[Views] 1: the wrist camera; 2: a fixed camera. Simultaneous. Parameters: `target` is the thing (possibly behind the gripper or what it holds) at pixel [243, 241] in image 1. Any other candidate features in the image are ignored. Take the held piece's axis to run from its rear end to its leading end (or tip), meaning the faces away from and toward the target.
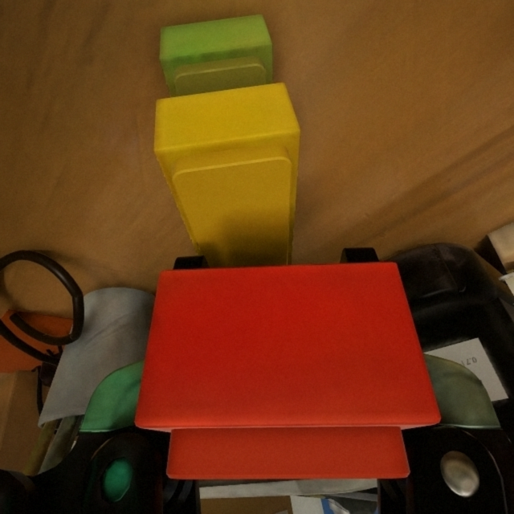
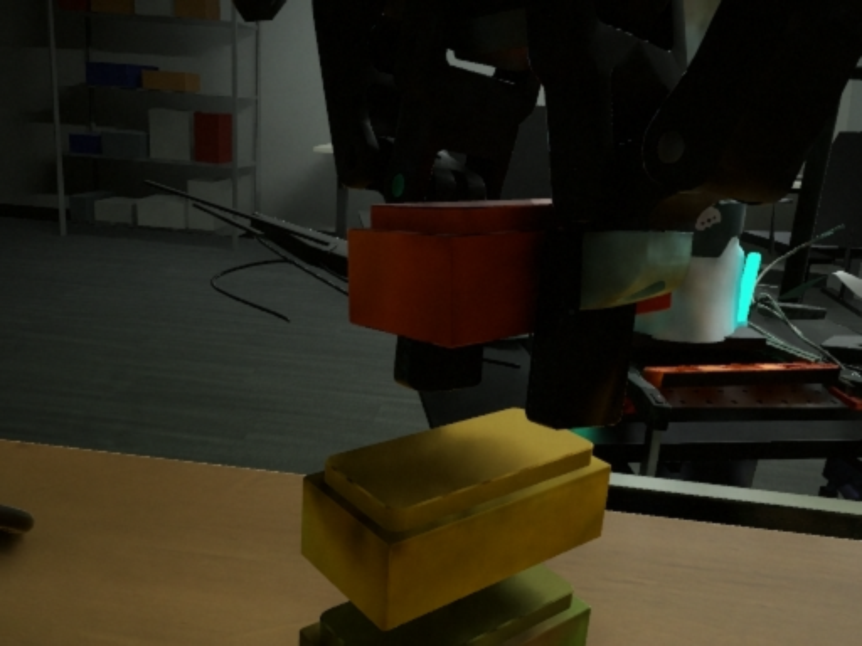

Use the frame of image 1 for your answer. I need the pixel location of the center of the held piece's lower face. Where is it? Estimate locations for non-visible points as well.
(277, 336)
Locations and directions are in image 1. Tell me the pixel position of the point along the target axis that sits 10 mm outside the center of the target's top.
(247, 271)
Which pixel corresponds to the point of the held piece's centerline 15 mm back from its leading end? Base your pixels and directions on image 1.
(280, 412)
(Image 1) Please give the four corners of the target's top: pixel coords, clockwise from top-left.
(166, 172), (294, 154), (287, 280), (215, 291)
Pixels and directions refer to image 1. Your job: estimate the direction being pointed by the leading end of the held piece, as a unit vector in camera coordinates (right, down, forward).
[-0.01, -0.85, 0.52]
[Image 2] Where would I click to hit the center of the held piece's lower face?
(517, 315)
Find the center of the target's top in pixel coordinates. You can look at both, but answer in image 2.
(465, 450)
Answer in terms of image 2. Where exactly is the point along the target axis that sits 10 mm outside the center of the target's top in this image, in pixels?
(469, 408)
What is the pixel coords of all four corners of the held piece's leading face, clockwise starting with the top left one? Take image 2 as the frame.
(348, 323), (562, 293), (672, 308), (449, 348)
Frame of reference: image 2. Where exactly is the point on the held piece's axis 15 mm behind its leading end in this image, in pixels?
(517, 244)
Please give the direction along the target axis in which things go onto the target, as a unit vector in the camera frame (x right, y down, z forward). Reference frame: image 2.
[-0.07, 0.96, 0.28]
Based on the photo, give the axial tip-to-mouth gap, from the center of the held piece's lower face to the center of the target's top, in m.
0.031
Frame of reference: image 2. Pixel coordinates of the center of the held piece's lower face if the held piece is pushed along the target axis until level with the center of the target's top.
(503, 451)
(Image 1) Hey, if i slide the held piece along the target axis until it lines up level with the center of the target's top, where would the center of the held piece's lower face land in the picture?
(258, 224)
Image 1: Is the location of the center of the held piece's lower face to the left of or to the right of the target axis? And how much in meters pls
0.005 m right
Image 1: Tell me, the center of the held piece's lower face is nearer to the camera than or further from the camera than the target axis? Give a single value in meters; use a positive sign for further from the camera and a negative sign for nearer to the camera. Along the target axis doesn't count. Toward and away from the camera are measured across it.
-0.007
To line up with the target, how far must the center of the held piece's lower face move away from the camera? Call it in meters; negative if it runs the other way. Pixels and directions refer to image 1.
+0.007
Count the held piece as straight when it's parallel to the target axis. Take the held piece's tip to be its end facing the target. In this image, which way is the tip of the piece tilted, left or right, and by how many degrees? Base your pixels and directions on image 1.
Right, 7 degrees
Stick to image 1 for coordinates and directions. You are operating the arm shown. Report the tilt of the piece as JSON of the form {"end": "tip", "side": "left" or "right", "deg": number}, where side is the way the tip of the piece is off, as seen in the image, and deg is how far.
{"end": "tip", "side": "right", "deg": 7}
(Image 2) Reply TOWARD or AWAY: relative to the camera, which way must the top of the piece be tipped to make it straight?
TOWARD
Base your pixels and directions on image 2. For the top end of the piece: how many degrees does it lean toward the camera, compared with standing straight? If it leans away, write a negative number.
-5°
